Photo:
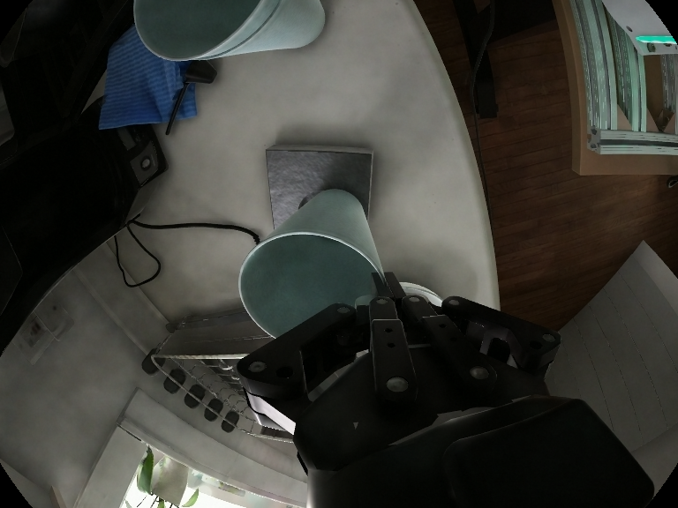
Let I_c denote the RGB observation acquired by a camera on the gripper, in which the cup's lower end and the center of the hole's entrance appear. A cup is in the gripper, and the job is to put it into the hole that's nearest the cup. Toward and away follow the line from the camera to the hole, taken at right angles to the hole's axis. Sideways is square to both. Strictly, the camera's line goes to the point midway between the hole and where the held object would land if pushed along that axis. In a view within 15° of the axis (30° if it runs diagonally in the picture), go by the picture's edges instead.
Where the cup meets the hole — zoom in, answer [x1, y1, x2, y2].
[220, 160, 440, 380]
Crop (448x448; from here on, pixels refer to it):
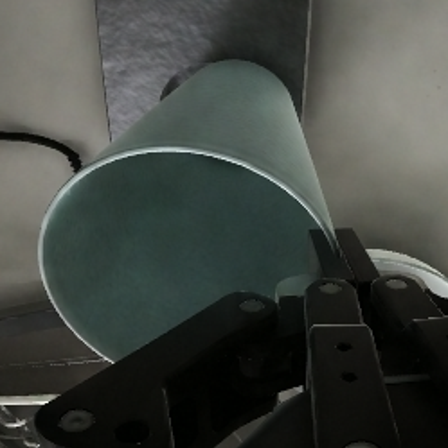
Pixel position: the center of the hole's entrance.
[216, 118]
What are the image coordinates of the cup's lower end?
[235, 114]
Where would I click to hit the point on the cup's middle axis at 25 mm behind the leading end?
[229, 135]
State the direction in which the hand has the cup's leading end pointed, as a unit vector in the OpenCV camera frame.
[0.10, -0.50, 0.86]
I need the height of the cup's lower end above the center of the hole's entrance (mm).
5.0
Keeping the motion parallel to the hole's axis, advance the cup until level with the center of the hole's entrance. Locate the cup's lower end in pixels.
[238, 109]
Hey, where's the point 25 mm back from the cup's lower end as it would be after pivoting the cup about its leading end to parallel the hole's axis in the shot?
[224, 139]
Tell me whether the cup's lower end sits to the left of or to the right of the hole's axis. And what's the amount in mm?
7.8 mm right
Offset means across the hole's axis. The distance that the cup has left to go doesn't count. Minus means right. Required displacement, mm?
7.8 mm
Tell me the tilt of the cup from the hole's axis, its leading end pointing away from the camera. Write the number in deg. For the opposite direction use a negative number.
7
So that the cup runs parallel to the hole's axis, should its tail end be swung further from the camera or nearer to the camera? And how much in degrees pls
7° further
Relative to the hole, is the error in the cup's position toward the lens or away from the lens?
Toward the lens
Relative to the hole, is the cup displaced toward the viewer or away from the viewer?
Toward the viewer
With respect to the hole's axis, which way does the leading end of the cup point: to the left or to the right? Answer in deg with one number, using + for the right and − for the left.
-3
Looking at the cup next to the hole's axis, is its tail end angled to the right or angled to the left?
right
